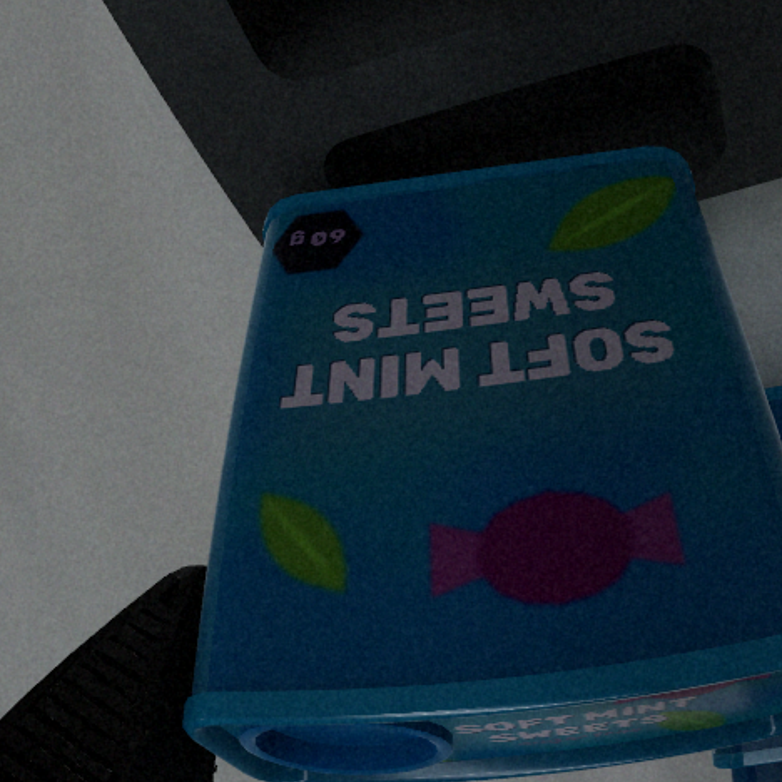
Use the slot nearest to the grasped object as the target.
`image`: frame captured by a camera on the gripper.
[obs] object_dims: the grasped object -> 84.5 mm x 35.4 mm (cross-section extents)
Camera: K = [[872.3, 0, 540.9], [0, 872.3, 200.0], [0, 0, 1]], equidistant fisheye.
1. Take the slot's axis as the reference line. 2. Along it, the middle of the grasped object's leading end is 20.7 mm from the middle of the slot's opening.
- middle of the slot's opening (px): [528, 157]
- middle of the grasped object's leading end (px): [482, 240]
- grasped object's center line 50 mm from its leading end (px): [497, 446]
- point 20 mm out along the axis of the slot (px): [538, 221]
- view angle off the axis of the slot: 40°
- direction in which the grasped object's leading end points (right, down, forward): [-0.10, -0.63, 0.77]
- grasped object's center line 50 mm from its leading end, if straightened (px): [503, 456]
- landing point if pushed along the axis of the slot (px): [476, 173]
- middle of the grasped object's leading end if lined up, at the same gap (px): [539, 224]

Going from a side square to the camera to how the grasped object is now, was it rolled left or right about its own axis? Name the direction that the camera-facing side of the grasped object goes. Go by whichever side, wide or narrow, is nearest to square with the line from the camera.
left

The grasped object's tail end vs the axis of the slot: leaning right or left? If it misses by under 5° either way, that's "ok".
ok

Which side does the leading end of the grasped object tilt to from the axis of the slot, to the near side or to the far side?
far side

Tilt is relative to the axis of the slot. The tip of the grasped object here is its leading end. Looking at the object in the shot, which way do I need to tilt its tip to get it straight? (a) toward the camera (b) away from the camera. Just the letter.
a

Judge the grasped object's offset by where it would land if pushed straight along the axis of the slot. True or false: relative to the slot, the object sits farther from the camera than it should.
True

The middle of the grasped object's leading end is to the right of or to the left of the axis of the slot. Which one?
left

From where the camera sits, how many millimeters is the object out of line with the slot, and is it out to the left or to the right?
12 mm, to the left

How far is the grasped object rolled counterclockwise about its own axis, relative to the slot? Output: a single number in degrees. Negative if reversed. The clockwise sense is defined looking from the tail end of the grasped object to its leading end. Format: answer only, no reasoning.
-10

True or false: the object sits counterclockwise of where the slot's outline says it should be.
False.
